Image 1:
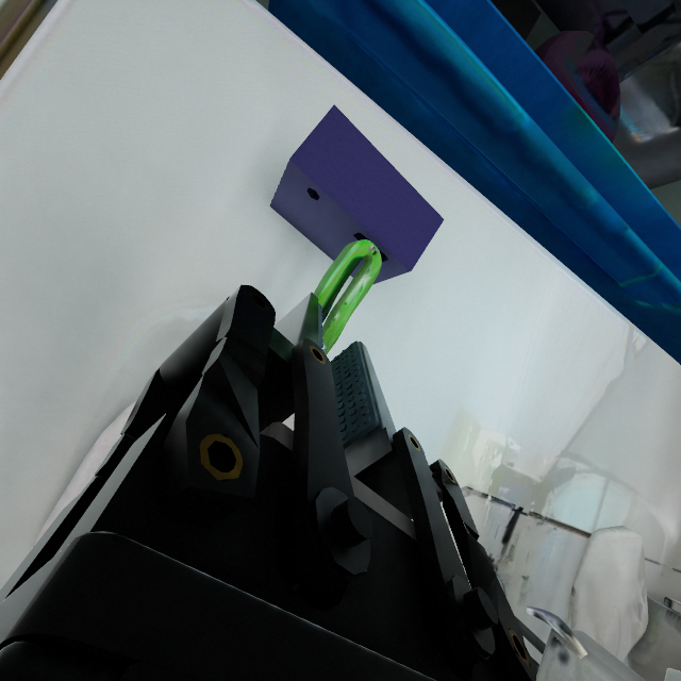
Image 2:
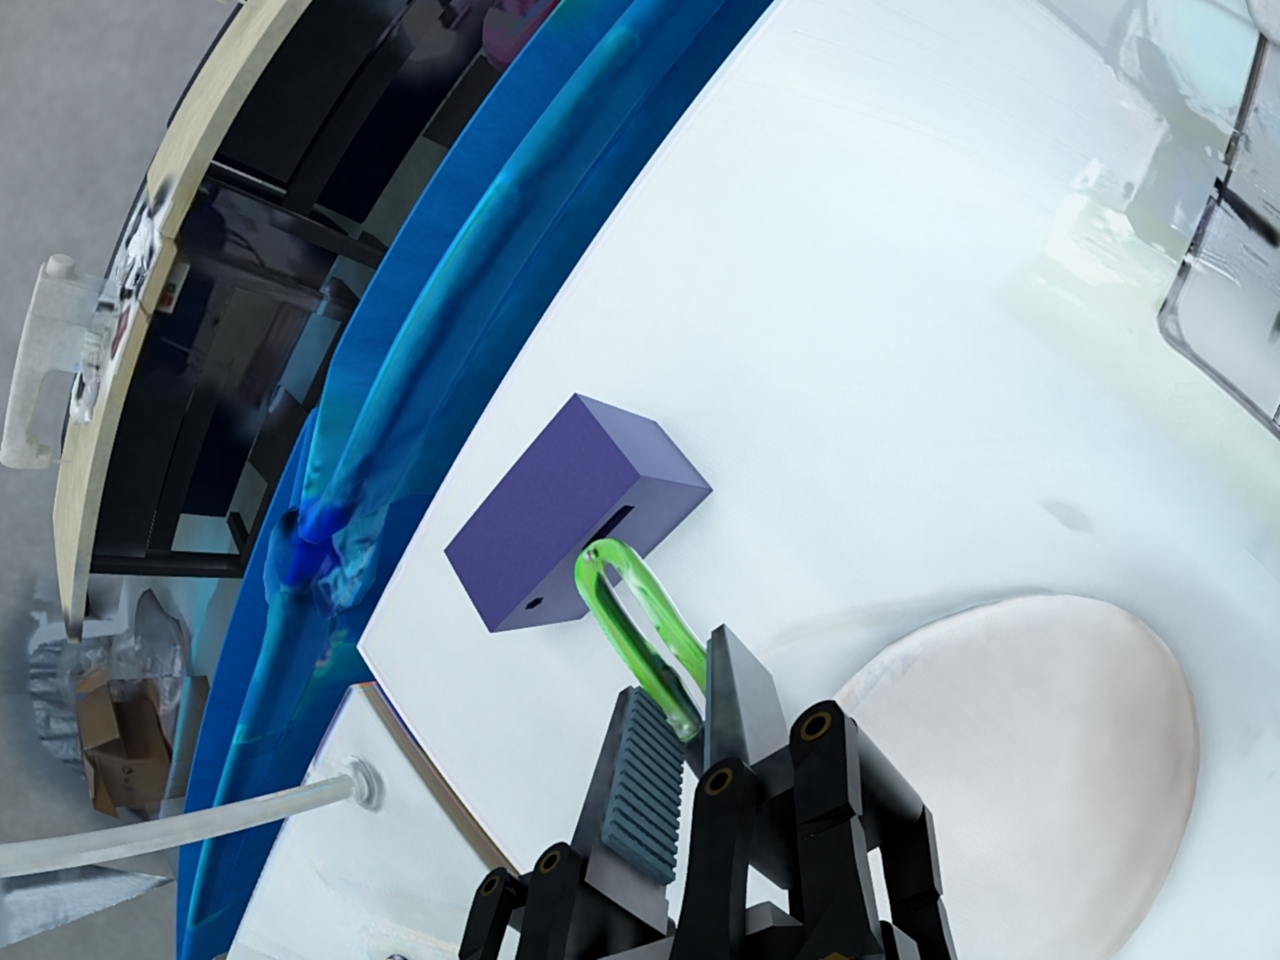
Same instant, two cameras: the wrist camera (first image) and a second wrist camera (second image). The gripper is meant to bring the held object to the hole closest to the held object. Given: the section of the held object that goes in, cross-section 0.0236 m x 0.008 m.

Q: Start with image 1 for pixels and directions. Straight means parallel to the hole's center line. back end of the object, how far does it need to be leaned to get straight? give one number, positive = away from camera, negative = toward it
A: +3°
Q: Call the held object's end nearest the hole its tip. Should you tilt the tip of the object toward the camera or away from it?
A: toward
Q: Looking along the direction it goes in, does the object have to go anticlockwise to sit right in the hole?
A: Yes
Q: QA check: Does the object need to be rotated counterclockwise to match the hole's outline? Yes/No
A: Yes
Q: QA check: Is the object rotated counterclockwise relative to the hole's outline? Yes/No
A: No
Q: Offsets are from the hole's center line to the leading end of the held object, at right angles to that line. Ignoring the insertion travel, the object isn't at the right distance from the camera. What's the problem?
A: It's too close to the camera.
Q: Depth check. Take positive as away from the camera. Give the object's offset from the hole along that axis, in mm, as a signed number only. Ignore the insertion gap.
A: -12.7
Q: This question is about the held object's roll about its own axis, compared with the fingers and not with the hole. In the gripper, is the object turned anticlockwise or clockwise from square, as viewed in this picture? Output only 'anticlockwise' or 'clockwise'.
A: clockwise
